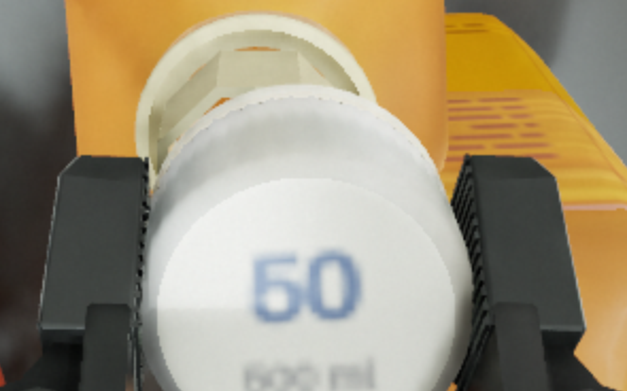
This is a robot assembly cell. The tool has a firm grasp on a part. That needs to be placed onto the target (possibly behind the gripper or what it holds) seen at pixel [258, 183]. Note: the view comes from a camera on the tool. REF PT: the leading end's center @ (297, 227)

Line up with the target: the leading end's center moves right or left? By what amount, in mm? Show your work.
Leading end at (297, 227), target at (258, 183)
Gap along the axis ≈ 19.2 mm
Pushed straight on, it lands at (292, 165)
Its miss has a component of 35.3 px right
Scale that way ≈ 8.18 px/mm
Offset = 35.3 / 8.18 = 4.3 mm
Final answer: Left, 4.3 mm
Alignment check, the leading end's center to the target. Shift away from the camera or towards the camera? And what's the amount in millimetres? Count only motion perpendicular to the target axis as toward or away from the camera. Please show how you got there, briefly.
Leading end at (297, 227), target at (258, 183)
Gap along the axis ≈ 19.2 mm
Pushed straight on, it lands at (292, 165)
Its miss has a component of 17.2 px towards the camera
Scale that way ≈ 7.78 px/mm
Offset = 17.2 / 7.78 = 2.2 mm
Final answer: Away, 2.2 mm
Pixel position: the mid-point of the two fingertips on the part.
(300, 186)
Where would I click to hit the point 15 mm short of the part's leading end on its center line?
(303, 290)
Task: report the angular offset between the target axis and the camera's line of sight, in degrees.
21°
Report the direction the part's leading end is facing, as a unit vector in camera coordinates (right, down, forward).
[0.02, -0.19, 0.98]
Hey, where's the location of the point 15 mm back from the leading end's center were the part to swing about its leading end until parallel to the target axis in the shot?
(302, 288)
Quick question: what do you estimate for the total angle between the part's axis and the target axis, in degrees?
1°
